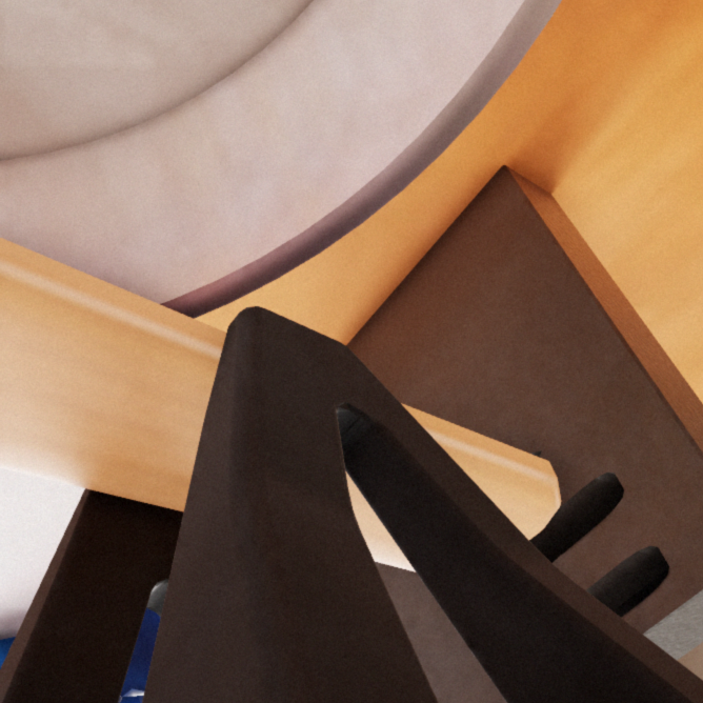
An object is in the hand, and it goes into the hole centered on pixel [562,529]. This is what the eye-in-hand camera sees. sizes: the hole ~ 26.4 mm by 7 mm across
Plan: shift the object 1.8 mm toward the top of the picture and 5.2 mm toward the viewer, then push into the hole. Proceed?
Not yet. That move goes the wrong way. Swing the object's back end 3.7 deg away from the viewer, pivoting on its leading end. Twist it 2.0 deg anticlockwise, as seen from its back end. Shift the object 1.8 mm toward the top of the picture and 5.2 mm away from the viewer. Then push it straight in.
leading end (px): (521, 530)
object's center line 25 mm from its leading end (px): (408, 498)
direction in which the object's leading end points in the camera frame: [0.68, 0.30, 0.67]
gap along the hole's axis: 15.7 mm
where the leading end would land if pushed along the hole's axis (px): (584, 546)
